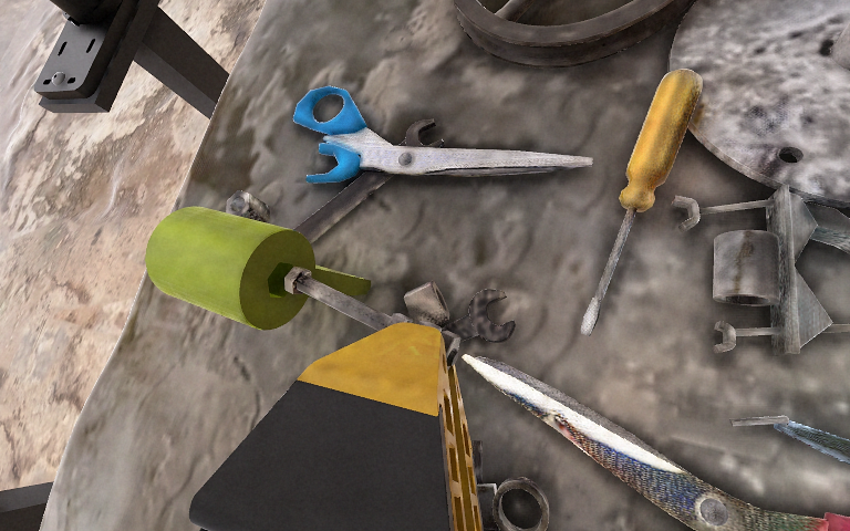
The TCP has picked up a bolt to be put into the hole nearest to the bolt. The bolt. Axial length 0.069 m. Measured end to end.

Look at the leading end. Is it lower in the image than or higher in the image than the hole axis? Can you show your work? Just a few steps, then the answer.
Leading end at (294, 278), hole at (281, 280)
Gap along the axis ≈ 8.0 mm
Pushed straight in, it lands at (278, 273)
Its miss has a component of 5.3 px toward the top of the picture
Scale that way ≈ 2.6 px/mm
Offset = 5.3 / 2.6 = 2.0 mm
Answer: Higher

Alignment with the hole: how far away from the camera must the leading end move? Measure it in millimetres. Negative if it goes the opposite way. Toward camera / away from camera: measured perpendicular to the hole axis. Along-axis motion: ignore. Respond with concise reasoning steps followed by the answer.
Leading end at (294, 278), hole at (281, 280)
Gap along the axis ≈ 8.0 mm
Pushed straight in, it lands at (278, 273)
Its miss has a component of 5.2 px nearer to the camera
Scale that way ≈ 1.77 px/mm
Offset = 5.2 / 1.77 = 2.9 mm
Answer: 2.9

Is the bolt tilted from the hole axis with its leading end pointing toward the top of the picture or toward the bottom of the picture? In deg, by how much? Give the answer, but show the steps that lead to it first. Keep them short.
Leading end at (294, 278)
50 mm back along its center line: (405, 334)
If it were straight, that would be at (411, 314)
The difference has a component of 20.1 px toward the bottom of the picture
At about 3.05 px/mm, that's 20.1 / 3.05 = 6.6 mm
Its back end leans asin(6.6 / 50) = 8° that way, so its leading end points toward the top of the picture
Answer: Up, 8°
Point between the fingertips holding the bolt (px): (428, 339)
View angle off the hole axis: 50°
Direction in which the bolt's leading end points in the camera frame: [-0.86, -0.35, 0.38]
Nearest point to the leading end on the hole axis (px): (297, 285)
